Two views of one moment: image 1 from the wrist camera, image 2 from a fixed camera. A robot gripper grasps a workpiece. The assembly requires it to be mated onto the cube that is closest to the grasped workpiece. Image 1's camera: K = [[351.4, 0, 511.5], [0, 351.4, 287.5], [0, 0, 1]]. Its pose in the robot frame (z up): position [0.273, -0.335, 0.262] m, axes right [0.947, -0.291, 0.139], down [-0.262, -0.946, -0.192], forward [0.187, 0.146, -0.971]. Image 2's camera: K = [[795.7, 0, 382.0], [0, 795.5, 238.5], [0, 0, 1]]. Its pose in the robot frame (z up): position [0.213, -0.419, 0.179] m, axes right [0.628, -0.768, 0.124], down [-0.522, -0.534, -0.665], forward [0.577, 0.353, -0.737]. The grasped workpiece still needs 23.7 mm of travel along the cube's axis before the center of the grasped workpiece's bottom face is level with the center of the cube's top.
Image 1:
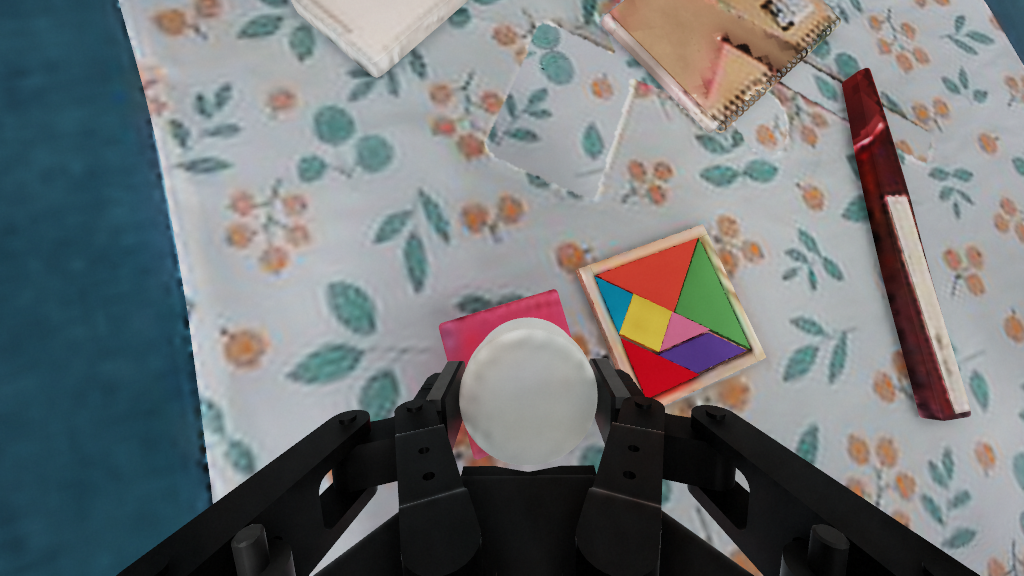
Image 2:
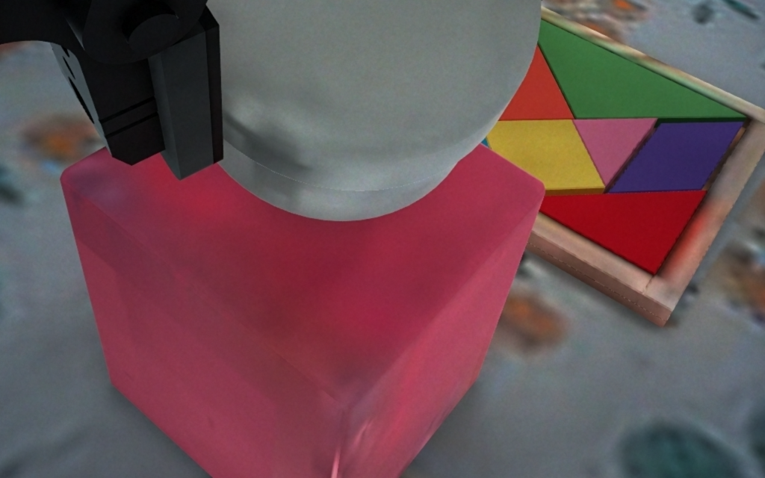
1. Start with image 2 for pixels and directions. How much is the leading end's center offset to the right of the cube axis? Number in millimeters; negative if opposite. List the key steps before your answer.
Leading end at [332, 80], cube at [320, 179]
Gap along the axis ≈ 23.7 mm
Pushed straight on, it lands at [322, 179]
Its miss has a component of 2.2 px to the right
Scale that way ≈ 5.19 px/mm
Offset = 2.2 / 5.19 = 0.4 mm
Final answer: +0.4
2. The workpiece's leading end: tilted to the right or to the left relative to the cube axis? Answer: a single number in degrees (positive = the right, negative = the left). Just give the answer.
-3
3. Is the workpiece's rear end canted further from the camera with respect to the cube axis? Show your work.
If it were straight, the workpiece would be seen about 53° from end-on
It's seen about 31° from end-on
Its rear end leans 53 - 31 = 22° nearer to the camera, so its leading end points further from the camera
Final answer: no
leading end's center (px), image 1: [526, 371]
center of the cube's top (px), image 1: [518, 369]
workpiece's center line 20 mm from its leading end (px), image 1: [526, 390]
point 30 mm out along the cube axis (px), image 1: [528, 371]
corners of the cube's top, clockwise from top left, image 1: [436, 321], [556, 287], [598, 415], [474, 461]
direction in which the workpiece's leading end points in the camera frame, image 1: [0.04, -0.16, 0.99]
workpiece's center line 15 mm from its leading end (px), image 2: [341, 30]
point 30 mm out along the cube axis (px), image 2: [332, 49]
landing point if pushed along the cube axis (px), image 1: [518, 369]
